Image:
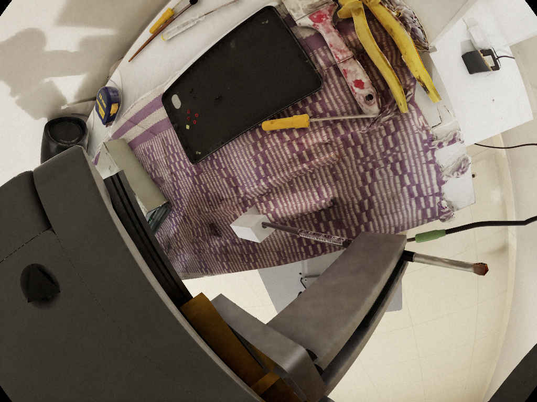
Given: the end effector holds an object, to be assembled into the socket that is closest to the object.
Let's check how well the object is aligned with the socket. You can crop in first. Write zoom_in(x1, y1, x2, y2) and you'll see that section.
zoom_in(200, 180, 300, 280)
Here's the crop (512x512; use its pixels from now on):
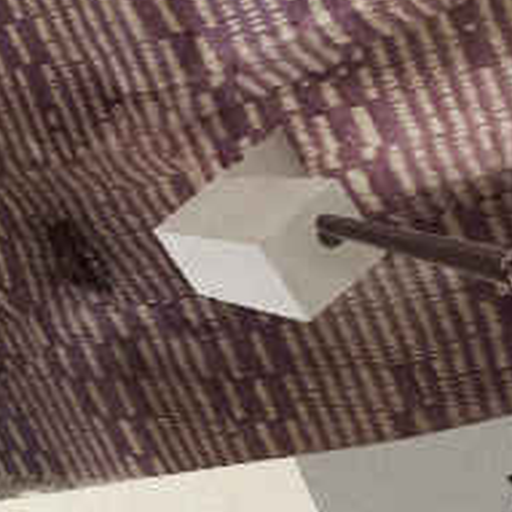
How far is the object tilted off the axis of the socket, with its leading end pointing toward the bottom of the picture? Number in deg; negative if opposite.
-5
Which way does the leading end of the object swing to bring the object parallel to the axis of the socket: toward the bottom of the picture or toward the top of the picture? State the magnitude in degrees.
5 degrees down
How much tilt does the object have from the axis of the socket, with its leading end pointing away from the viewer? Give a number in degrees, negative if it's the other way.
-4
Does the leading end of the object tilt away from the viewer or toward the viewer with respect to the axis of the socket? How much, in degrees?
4 degrees toward
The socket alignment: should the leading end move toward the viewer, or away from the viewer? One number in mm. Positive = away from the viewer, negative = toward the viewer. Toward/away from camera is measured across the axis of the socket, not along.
8
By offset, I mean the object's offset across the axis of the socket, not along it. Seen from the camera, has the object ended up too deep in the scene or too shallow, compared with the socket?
Too shallow
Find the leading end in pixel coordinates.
(320, 221)
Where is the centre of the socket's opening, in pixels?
(332, 232)
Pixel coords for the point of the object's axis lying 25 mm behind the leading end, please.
(401, 241)
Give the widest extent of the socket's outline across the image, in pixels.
29
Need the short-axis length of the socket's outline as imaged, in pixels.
26
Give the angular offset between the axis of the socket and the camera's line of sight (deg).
28
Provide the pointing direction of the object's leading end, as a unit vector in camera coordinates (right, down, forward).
[-0.53, -0.04, 0.85]
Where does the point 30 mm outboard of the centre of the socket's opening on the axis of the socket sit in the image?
(417, 239)
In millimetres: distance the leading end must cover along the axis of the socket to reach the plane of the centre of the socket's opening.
11 mm
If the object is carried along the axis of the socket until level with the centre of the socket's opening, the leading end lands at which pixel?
(293, 219)
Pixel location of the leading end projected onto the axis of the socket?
(360, 234)
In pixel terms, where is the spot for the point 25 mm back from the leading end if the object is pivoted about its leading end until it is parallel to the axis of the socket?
(393, 227)
